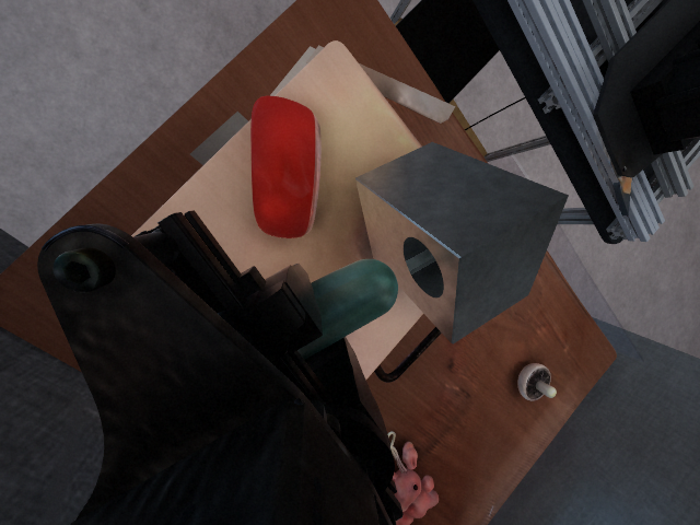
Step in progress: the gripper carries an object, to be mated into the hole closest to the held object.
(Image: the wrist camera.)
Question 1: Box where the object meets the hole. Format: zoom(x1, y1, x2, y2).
zoom(310, 170, 520, 380)
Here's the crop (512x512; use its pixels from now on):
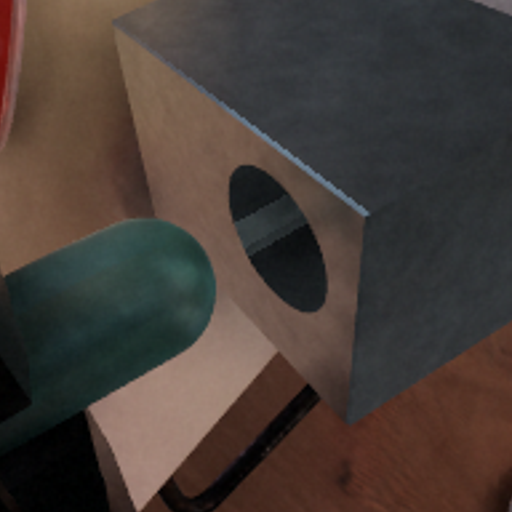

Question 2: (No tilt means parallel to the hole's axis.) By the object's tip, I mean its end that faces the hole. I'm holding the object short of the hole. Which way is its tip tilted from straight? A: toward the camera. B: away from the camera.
A

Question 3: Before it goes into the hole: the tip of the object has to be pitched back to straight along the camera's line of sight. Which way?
Away from the lens

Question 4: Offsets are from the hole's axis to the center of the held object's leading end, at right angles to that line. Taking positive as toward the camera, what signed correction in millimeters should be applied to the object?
-2.0 mm

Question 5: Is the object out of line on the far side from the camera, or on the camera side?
On the camera side, 2.0 mm.
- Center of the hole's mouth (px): (273, 240)
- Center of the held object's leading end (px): (207, 254)
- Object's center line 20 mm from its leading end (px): (97, 314)
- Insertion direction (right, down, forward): [0.87, -0.46, 0.18]
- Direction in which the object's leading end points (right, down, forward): [0.88, -0.48, -0.03]
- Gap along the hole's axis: 11.7 mm
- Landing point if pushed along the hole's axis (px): (267, 220)
